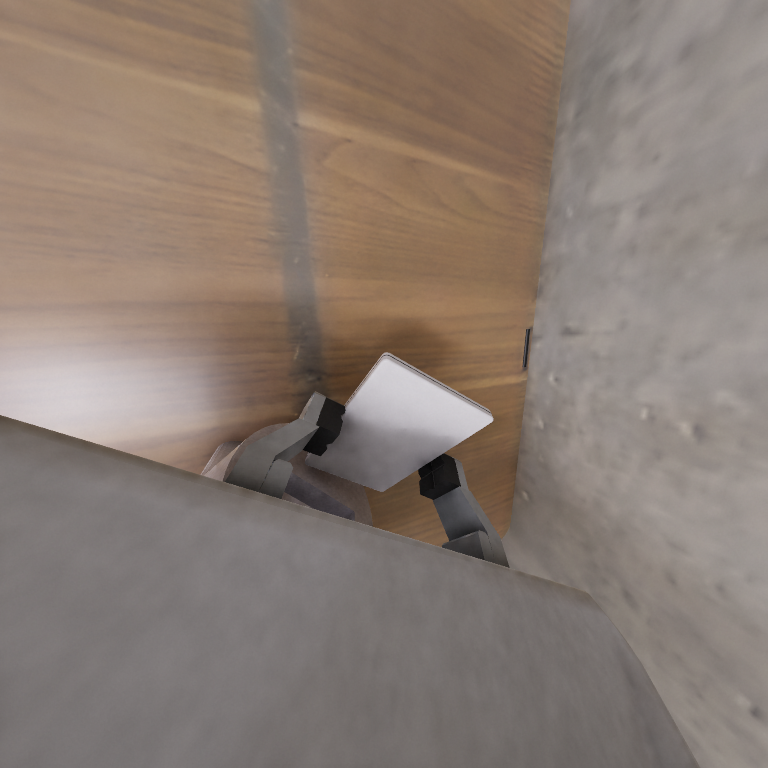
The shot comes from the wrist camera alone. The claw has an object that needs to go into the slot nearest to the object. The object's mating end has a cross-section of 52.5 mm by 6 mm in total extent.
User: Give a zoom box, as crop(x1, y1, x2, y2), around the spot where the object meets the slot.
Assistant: crop(200, 310, 510, 620)
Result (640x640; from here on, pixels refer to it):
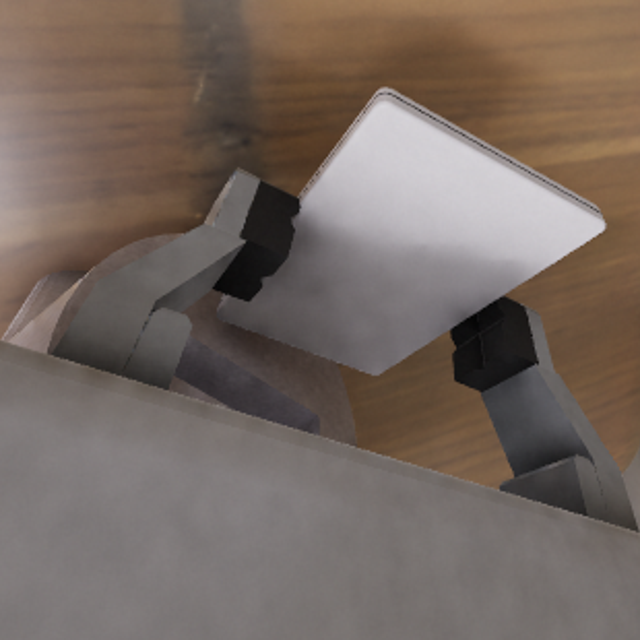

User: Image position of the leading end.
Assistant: [299, 340]

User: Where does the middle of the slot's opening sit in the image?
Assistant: [239, 388]

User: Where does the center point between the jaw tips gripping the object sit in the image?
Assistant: [385, 255]

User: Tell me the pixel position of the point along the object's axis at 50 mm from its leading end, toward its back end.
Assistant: [404, 249]

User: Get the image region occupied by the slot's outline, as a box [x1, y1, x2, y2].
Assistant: [133, 312, 319, 457]

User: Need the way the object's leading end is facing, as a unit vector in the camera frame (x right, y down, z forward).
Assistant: [-0.57, 0.63, 0.53]

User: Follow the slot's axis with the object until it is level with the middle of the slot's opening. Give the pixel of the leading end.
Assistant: [276, 356]

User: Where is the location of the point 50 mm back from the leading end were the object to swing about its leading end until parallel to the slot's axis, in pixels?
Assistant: [440, 245]

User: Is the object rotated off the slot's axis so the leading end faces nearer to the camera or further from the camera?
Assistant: Further

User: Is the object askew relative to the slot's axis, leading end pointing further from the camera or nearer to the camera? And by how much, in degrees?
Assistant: Further, 20°

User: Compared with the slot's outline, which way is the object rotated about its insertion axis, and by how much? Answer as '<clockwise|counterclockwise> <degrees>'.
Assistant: counterclockwise 2

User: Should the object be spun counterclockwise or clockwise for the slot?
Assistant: Clockwise

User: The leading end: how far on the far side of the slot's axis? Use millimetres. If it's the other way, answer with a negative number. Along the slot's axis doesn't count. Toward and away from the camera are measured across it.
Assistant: 18.3

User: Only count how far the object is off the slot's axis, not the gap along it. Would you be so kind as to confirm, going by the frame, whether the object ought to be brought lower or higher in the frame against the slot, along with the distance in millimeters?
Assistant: Lower, 1.8 mm

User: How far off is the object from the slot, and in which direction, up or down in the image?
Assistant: 1.8 mm up
